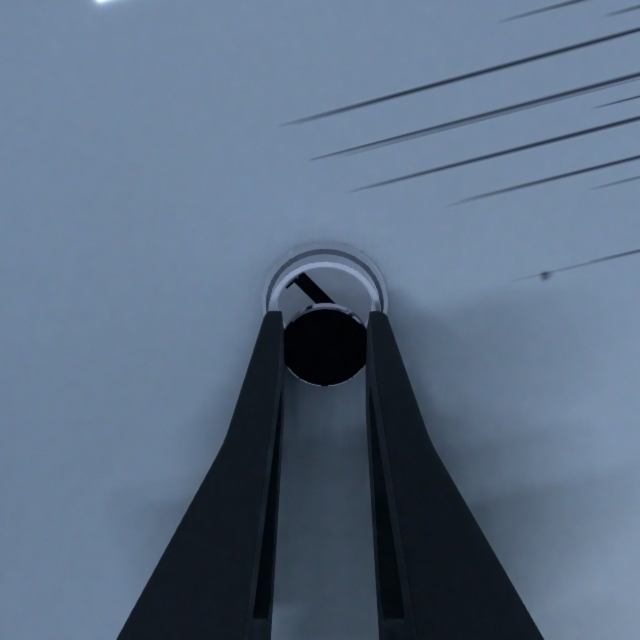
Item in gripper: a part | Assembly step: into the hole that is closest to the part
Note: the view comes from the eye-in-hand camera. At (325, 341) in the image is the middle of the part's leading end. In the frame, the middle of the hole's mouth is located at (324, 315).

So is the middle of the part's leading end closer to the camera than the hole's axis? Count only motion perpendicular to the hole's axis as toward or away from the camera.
No
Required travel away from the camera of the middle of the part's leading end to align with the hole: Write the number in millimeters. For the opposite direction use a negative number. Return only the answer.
-6
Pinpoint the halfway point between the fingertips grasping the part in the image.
(325, 321)
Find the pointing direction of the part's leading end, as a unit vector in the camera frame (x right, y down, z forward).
[0.00, -0.42, 0.91]
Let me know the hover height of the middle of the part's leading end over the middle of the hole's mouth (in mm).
2
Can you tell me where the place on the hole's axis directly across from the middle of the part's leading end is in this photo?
(324, 318)
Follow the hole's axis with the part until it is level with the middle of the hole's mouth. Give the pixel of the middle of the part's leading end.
(325, 338)
